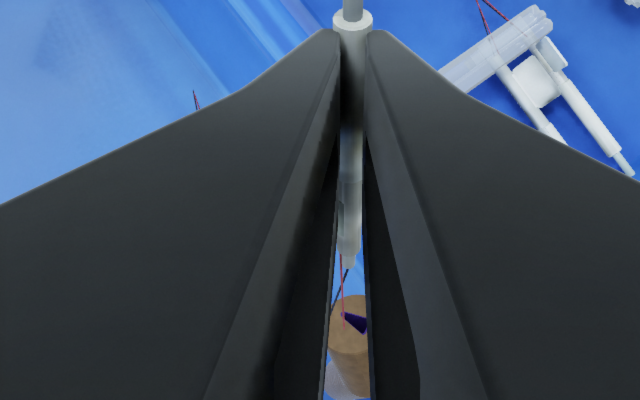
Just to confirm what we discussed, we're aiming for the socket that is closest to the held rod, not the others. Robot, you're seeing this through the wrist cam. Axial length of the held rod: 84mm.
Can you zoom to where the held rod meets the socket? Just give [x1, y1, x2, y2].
[250, 190, 460, 400]
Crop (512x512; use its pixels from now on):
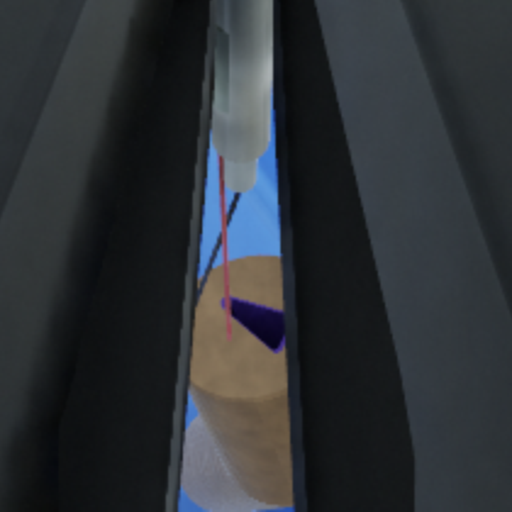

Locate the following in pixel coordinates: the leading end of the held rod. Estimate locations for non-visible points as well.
(208, 331)

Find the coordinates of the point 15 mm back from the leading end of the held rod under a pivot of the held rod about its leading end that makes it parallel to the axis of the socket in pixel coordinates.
(166, 232)

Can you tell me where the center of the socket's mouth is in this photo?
(251, 324)

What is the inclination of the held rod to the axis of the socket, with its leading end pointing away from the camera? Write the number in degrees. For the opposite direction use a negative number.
7

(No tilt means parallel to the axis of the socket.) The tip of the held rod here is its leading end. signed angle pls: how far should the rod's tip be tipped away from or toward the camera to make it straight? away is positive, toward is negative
-7°

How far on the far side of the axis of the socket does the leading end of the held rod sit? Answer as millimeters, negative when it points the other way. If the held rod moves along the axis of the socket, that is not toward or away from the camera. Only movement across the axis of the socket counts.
-6

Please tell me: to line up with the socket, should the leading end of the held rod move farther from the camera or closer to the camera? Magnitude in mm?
6 mm farther

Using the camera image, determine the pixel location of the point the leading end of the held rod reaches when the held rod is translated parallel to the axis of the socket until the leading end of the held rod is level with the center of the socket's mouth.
(233, 388)

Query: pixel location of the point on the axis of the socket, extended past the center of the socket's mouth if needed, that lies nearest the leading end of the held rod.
(228, 265)

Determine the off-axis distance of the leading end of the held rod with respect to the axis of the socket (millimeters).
7
